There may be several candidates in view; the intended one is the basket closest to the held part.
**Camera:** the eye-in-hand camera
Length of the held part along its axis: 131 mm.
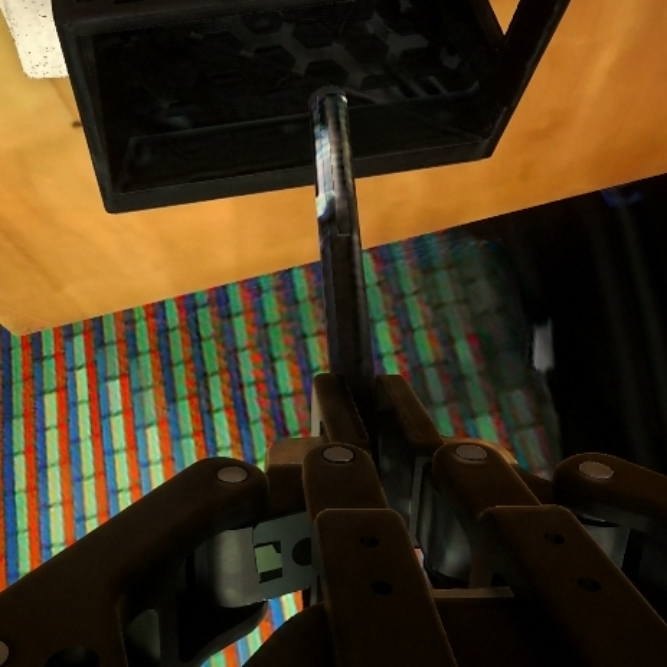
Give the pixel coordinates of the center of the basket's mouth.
(315, 95)
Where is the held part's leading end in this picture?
(327, 96)
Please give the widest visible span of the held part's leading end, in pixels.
38
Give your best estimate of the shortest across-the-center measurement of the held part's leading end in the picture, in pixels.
26
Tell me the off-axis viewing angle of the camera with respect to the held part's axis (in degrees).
48
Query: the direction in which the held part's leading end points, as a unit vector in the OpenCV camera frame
[-0.02, -0.91, 0.41]
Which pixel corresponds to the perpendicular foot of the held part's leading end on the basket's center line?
(316, 98)
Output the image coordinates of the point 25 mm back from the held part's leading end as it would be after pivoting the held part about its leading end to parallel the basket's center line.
(348, 167)
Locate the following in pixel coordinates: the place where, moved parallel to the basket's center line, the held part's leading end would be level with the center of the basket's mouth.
(326, 93)
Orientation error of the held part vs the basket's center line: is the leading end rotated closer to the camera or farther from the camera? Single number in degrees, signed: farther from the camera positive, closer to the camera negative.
3
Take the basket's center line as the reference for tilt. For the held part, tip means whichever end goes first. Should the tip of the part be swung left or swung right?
It should be swung left.
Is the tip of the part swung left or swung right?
It's swung right.
